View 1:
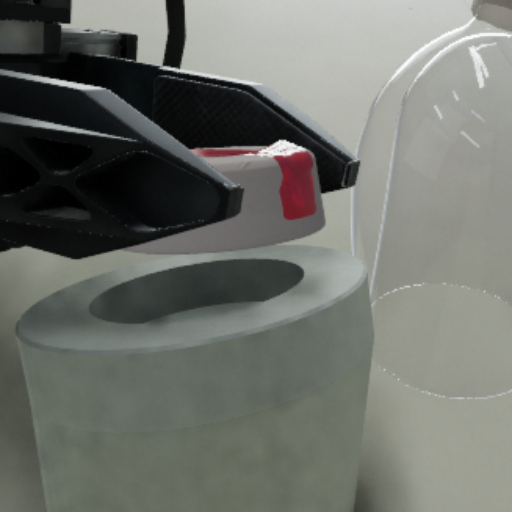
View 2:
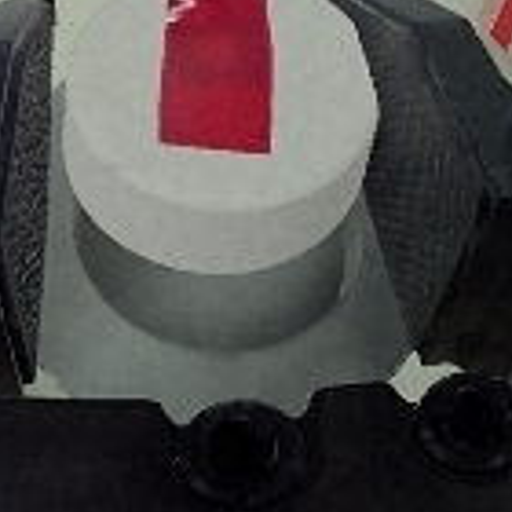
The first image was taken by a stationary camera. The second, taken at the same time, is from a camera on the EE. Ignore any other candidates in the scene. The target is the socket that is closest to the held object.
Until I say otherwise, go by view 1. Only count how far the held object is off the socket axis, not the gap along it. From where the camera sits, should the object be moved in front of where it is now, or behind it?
behind
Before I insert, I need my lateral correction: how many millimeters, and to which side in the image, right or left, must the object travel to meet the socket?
5.6 mm, left
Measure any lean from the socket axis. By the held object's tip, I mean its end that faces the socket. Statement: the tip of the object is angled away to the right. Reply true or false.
false
